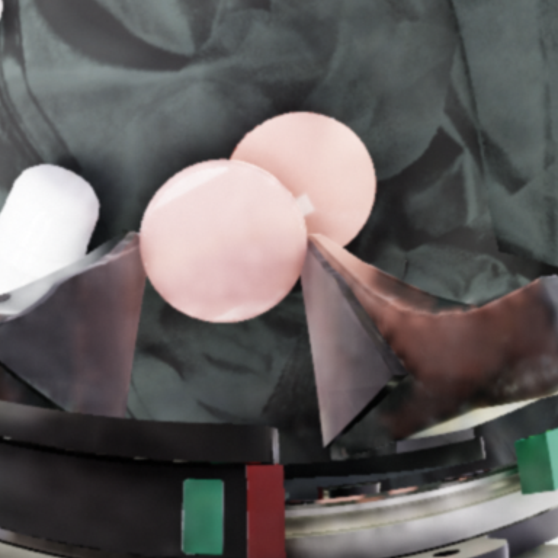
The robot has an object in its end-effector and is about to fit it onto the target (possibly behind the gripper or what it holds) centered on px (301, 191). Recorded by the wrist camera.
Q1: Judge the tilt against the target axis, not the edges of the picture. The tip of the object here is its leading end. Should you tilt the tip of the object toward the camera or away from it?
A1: toward
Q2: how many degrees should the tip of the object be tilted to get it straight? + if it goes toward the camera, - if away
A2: +6°
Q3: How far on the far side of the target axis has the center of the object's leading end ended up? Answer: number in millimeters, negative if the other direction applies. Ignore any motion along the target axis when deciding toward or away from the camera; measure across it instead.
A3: 7
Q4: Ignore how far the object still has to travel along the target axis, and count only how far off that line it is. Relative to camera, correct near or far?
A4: Near
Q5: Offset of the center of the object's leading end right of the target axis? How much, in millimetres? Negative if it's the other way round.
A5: -32
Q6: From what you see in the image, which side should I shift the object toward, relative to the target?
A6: The right
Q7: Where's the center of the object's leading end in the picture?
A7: (223, 240)
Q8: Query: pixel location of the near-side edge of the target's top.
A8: (282, 114)
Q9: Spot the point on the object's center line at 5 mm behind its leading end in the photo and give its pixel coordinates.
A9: (223, 244)
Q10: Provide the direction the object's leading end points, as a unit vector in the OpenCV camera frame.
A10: [-0.04, -0.20, 0.98]
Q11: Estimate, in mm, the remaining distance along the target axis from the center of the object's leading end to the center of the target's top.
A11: 8 mm
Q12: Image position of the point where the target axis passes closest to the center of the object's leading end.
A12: (305, 197)
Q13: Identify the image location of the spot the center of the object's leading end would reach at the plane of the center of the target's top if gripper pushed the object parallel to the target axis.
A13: (223, 232)
